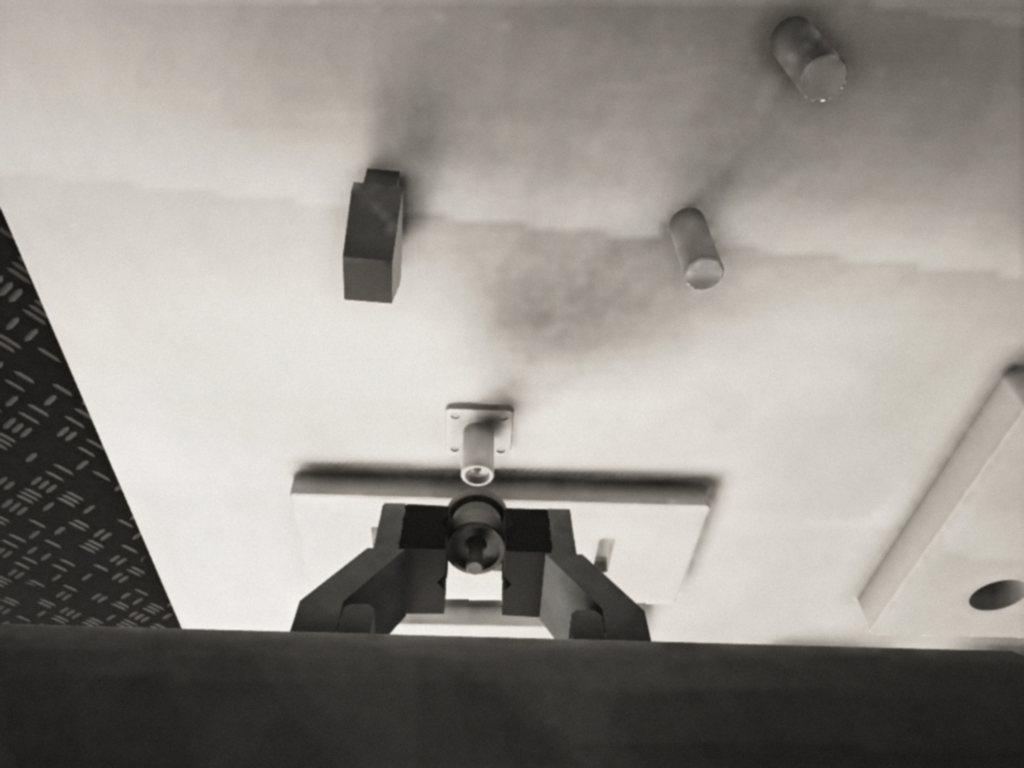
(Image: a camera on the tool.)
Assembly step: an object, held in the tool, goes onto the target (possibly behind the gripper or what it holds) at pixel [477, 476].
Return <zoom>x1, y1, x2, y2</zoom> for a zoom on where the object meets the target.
<zoom>320, 390, 560, 630</zoom>
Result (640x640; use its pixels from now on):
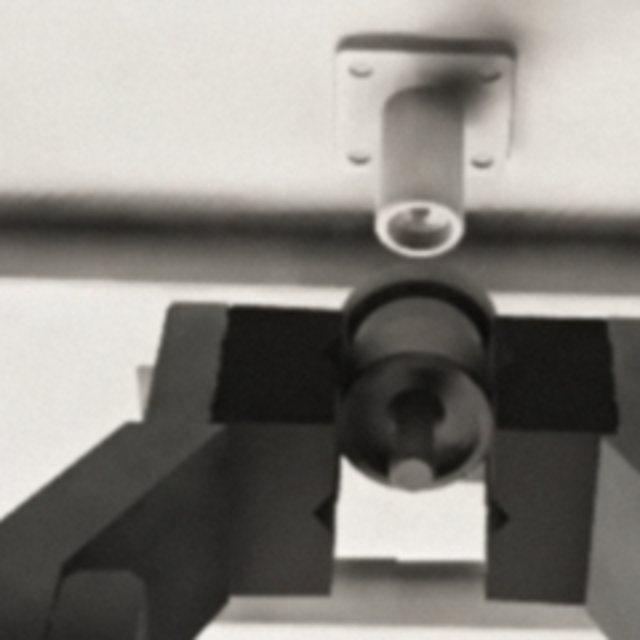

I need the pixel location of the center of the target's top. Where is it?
(419,229)

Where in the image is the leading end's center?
(418,331)

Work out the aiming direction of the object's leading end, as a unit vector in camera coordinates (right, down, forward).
[-0.02, -0.35, 0.94]

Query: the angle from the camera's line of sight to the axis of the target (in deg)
49 degrees

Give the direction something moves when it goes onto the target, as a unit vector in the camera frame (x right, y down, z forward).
[-0.01, -0.67, 0.74]

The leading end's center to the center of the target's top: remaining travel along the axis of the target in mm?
13.2 mm

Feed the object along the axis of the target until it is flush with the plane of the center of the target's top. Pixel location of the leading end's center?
(421,218)

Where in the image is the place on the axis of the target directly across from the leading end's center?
(416,342)

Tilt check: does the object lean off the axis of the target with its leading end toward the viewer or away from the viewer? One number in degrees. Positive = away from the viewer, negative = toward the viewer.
22

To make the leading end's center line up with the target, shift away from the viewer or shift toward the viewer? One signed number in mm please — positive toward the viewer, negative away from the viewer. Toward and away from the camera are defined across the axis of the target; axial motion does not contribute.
-1.5

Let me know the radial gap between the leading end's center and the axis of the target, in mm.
1.5 mm
